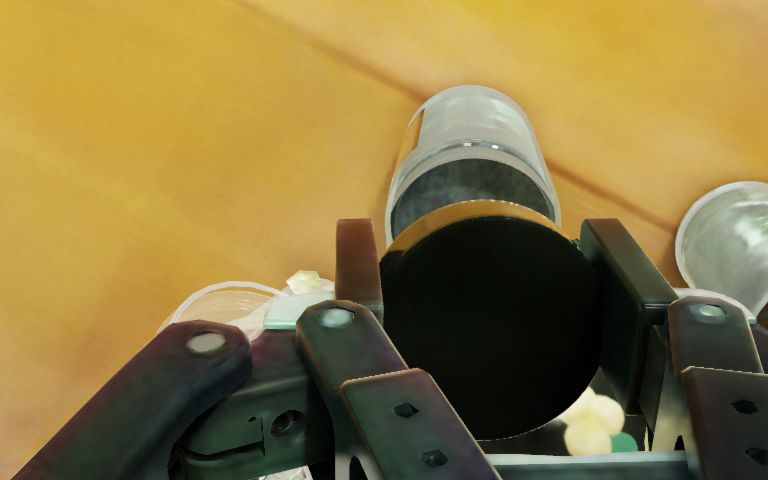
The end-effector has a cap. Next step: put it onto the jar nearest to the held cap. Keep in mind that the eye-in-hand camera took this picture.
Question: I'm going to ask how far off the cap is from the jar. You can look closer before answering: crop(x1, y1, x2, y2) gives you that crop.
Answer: crop(210, 20, 670, 480)
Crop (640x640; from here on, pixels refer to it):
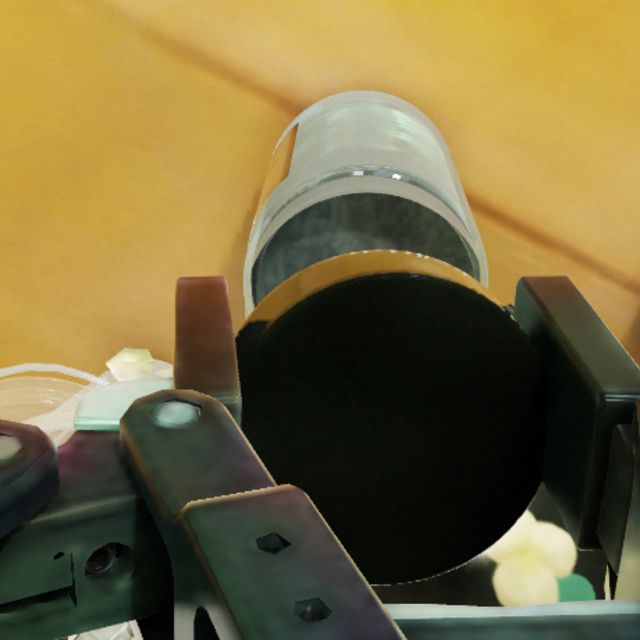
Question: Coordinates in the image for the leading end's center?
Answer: (375,401)
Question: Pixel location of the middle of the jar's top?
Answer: (365,293)
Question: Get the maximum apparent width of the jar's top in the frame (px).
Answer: 219 px
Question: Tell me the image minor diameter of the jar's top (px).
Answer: 202 px
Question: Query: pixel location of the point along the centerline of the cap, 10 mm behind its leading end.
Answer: (386,428)
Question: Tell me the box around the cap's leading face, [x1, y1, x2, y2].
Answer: [218, 249, 530, 543]
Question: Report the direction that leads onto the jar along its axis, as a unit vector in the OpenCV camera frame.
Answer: [0.08, -0.33, 0.94]
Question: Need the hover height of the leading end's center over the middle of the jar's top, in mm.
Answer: 34.4 mm
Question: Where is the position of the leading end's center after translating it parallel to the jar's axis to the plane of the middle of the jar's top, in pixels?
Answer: (371,318)
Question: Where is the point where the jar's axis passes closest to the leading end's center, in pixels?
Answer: (368,373)
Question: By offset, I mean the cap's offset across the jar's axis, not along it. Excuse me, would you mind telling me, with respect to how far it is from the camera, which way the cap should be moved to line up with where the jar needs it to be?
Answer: Nearer the camera
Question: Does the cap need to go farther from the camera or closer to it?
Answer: Closer to the camera, by 4.4 mm.
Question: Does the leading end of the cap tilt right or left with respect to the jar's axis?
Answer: left
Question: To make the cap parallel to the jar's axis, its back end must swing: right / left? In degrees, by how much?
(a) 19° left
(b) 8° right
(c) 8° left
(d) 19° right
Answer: c
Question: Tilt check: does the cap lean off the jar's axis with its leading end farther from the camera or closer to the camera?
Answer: farther
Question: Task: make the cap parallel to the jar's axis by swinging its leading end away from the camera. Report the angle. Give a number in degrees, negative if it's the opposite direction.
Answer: -3
